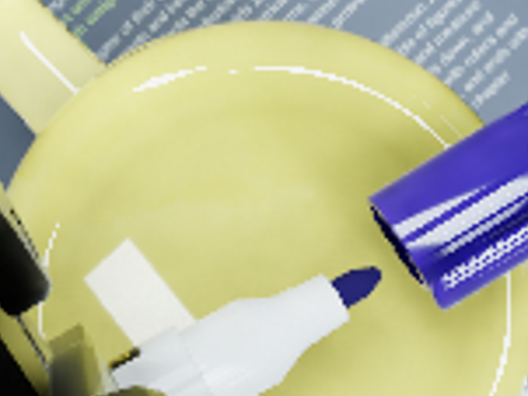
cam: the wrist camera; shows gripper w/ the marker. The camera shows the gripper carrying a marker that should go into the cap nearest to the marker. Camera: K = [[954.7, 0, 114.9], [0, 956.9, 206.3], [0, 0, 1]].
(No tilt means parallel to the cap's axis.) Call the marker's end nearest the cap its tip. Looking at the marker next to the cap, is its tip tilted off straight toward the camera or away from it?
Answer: Its tip is tilted off away from the camera.
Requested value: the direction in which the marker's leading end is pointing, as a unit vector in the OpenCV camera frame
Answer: [0.87, -0.49, 0.02]
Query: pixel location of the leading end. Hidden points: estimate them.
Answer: [381, 270]
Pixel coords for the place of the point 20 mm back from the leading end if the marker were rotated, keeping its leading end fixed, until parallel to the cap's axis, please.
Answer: [257, 346]
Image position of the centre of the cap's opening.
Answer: [395, 244]
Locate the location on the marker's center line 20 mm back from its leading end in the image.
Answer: [254, 342]
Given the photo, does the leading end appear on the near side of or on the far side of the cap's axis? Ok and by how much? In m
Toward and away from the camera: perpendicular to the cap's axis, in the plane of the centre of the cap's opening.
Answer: Hard to tell from this view: probably between 0.017 m to the near side and 0.005 m to the far side. A closer look or another angle would help.
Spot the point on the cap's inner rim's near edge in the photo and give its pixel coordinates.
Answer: [399, 241]
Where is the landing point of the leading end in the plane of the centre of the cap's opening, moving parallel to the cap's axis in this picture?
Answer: [407, 255]
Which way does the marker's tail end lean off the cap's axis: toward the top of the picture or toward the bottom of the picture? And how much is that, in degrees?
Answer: up, 2°
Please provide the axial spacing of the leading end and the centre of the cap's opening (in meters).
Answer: 0.004 m
